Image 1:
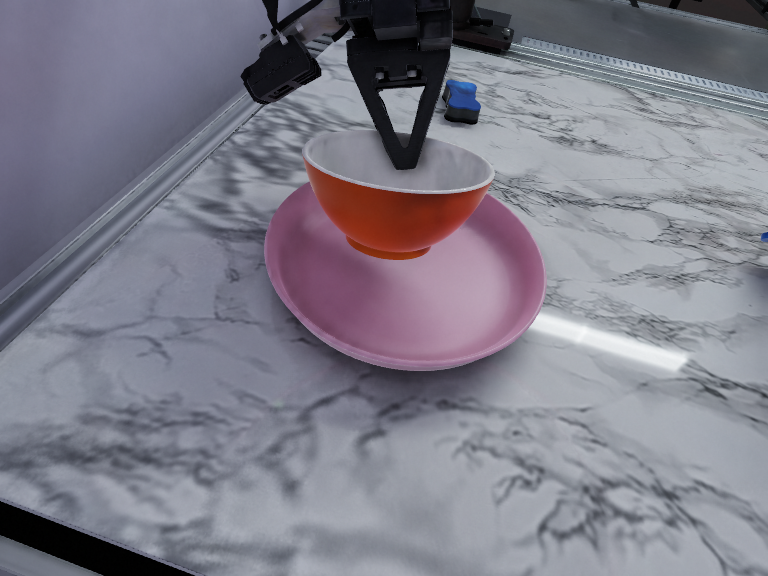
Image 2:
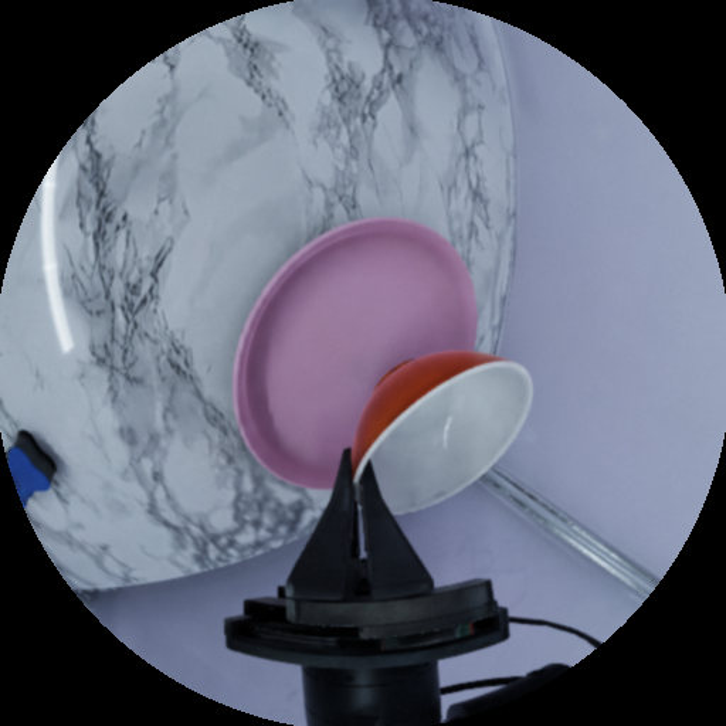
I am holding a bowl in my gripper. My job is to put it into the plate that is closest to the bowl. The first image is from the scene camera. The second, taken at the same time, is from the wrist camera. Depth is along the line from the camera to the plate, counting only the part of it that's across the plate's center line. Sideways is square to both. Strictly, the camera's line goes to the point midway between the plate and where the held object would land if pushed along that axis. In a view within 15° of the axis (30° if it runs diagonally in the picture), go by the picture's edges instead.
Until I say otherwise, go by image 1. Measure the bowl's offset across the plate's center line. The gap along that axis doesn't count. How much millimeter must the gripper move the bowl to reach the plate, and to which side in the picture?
14.4 mm to the right
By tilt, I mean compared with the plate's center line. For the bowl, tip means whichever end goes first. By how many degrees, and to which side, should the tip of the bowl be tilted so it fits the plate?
3° to the left
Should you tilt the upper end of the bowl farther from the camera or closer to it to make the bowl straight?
closer
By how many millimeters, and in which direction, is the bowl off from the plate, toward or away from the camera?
8.4 mm toward the camera
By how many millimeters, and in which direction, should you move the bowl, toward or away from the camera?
8.4 mm away from the camera
